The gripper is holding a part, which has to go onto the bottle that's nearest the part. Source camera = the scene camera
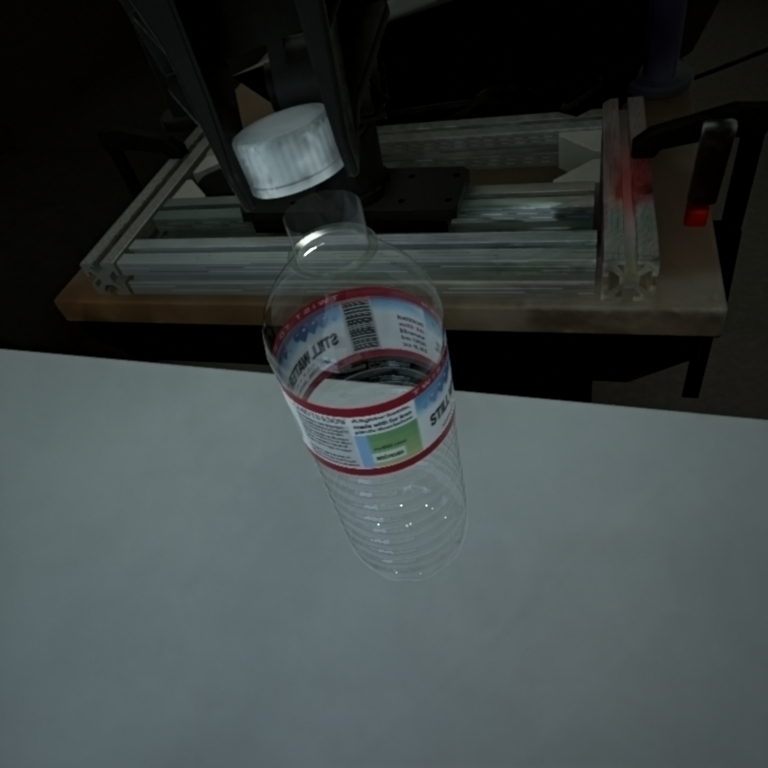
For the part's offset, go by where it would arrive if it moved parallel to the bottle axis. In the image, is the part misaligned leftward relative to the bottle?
Yes
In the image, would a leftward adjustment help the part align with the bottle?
No
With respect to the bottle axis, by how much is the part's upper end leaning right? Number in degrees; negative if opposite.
-6
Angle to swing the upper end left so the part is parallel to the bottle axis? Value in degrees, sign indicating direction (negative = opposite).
-6
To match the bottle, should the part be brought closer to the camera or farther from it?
Farther
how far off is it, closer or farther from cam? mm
closer, 6.6 mm
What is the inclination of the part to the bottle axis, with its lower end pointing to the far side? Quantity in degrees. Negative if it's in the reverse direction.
-9
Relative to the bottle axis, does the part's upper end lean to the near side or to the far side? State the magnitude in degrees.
9° to the far side
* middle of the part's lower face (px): (299, 173)
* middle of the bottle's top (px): (332, 247)
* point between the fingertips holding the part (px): (298, 176)
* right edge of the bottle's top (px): (376, 235)
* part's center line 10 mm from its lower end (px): (285, 138)
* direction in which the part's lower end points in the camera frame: [0.30, 0.75, 0.59]
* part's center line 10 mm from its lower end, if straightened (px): (289, 139)
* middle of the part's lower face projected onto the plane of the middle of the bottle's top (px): (324, 261)
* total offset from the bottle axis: 7.4 mm
